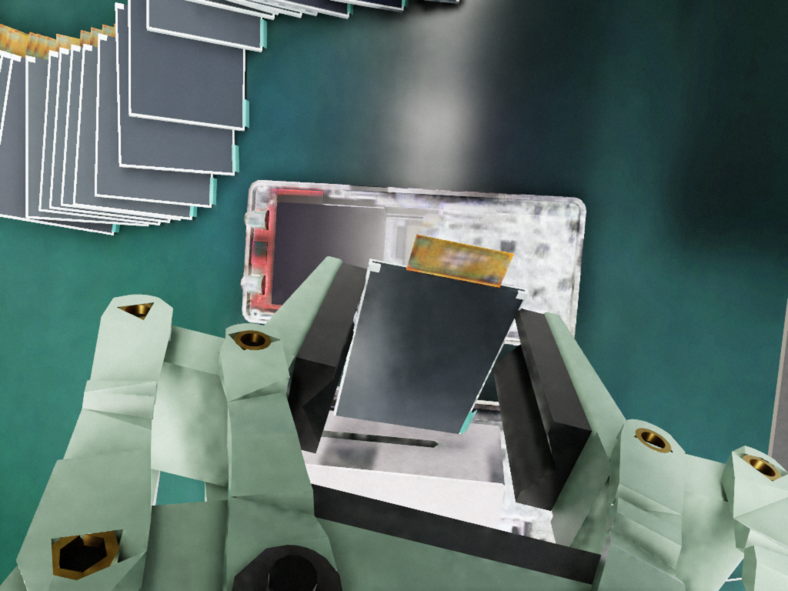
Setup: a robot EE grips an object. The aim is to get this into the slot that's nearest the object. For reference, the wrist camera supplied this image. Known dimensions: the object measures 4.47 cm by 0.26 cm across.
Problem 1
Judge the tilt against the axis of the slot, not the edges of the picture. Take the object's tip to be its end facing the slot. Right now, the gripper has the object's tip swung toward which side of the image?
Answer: Left
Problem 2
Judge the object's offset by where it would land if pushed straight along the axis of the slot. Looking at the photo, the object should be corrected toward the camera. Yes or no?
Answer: No
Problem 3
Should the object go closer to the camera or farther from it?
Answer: Farther
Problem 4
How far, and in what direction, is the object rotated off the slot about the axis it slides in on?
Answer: 7 degrees counterclockwise
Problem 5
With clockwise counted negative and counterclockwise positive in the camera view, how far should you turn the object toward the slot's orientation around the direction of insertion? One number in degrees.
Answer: -7°
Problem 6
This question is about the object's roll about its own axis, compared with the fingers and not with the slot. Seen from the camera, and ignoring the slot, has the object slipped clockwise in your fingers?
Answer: No
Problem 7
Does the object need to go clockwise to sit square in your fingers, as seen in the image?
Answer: Yes
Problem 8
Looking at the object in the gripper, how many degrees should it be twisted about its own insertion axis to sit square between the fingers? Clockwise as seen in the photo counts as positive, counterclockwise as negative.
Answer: 7°
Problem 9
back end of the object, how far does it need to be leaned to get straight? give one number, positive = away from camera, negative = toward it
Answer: +9°
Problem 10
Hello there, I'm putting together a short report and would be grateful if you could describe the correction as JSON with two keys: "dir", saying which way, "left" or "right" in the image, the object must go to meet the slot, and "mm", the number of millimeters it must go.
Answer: {"dir": "left", "mm": 9}
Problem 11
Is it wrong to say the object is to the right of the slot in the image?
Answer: No
